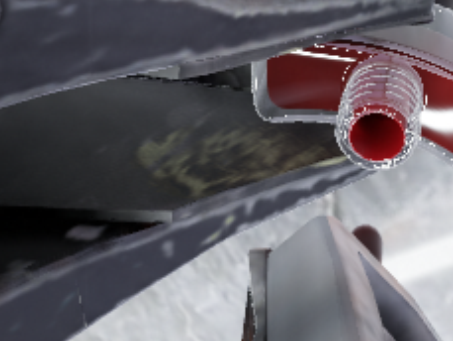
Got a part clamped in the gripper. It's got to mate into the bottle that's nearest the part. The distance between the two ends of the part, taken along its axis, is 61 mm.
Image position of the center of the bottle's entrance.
(376, 137)
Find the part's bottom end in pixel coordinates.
(365, 236)
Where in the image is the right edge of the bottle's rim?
(403, 141)
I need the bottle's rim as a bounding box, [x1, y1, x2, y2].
[350, 113, 403, 161]
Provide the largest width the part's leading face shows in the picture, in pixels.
36 px
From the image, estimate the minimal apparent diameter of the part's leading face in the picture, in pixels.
30 px
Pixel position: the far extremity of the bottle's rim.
(373, 160)
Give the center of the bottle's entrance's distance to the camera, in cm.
12.8 cm
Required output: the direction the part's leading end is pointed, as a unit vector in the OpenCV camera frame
[-0.02, -0.46, 0.89]
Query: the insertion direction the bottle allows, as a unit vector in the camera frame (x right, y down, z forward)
[0.07, -0.47, 0.88]
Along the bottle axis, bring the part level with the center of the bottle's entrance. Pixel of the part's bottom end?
(379, 124)
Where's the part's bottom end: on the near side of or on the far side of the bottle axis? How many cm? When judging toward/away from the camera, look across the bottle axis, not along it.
near side, 0.20 cm
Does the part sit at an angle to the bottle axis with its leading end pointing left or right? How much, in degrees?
Hard to tell from this view: somewhere between 22 deg left and 15 deg right. I'd look again from closer, or from another side.
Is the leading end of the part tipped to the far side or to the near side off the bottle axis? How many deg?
Unclear from this view: somewhere between 11 deg to the near side and 25 deg to the far side. A closer look or another angle would help.
